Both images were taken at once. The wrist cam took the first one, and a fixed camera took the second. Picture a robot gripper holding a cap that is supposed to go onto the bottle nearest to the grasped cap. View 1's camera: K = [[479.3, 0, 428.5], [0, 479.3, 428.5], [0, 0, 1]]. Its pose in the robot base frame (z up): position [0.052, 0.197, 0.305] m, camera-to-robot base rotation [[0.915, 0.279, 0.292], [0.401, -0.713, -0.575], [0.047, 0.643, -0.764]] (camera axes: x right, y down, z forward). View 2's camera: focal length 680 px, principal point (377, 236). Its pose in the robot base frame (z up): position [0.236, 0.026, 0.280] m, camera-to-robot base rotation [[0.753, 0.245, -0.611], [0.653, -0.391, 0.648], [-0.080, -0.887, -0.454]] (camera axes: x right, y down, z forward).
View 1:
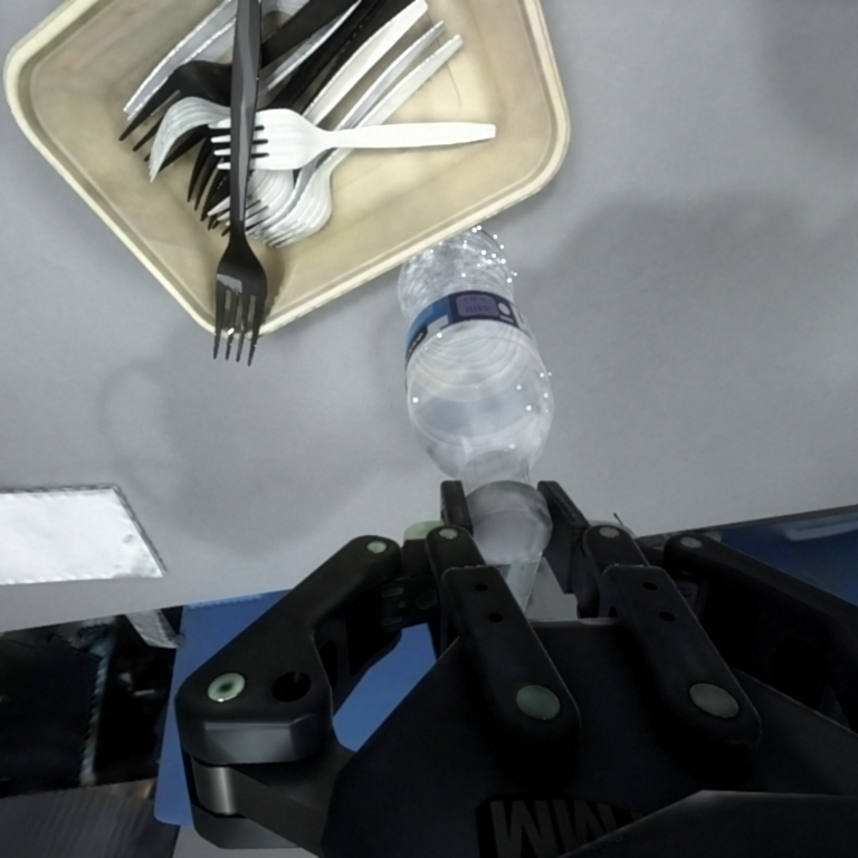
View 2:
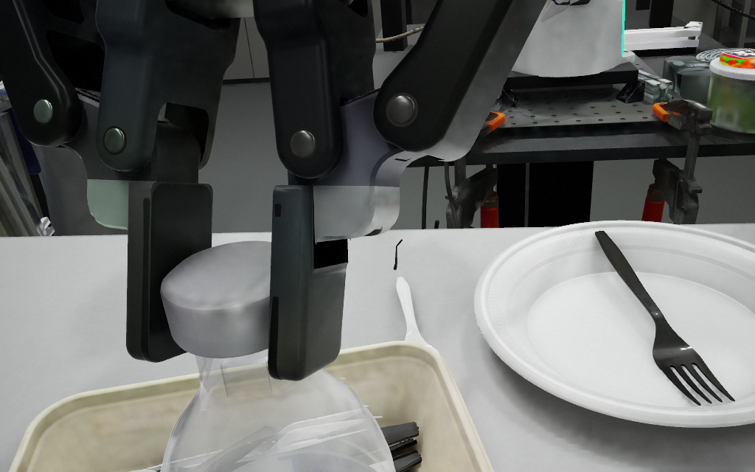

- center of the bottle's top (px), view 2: (248, 333)
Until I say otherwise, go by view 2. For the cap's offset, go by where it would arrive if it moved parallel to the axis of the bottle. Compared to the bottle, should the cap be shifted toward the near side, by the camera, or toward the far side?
Toward the far side, 2 mm.
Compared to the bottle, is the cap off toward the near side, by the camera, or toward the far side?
Toward the near side, 2 mm.
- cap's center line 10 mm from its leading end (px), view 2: (233, 279)
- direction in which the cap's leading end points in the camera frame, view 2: [0.09, 0.89, 0.44]
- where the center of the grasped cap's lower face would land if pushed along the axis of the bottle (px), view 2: (245, 338)
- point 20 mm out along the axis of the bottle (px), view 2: (232, 254)
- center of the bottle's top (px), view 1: (498, 494)
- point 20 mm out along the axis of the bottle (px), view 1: (509, 542)
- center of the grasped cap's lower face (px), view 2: (241, 319)
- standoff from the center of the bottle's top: 5 mm
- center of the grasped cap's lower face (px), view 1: (501, 509)
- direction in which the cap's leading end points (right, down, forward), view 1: [-0.03, -0.64, 0.77]
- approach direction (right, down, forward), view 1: [-0.05, -0.64, 0.76]
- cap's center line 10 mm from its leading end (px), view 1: (506, 533)
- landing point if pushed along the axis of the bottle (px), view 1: (499, 498)
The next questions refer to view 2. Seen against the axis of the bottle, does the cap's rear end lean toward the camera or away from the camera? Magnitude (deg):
away, 1°
